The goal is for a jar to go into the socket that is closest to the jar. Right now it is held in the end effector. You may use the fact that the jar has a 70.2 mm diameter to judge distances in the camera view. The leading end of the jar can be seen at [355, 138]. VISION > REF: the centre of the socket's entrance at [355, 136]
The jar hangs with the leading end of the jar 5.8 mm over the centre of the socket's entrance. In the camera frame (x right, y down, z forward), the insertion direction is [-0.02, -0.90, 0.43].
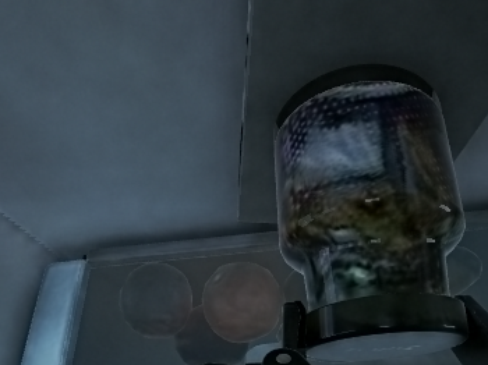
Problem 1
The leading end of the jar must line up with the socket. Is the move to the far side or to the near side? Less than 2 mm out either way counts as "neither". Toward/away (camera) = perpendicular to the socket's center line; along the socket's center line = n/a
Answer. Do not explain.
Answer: Far side
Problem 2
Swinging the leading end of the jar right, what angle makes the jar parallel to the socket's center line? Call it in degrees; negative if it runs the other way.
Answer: 0.0
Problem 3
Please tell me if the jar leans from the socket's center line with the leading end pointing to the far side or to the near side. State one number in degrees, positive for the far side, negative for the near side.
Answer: -6.9
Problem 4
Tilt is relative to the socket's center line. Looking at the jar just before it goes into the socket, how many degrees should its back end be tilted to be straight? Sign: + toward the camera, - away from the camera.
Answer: +6.9°
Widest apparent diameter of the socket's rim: 171 px
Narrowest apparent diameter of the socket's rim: 120 px
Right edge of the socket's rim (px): [441, 120]
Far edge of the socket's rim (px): [361, 186]
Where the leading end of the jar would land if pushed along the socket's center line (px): [354, 128]
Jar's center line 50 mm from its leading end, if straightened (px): [368, 238]
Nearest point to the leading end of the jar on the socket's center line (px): [356, 146]
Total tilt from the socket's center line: 6.9 degrees
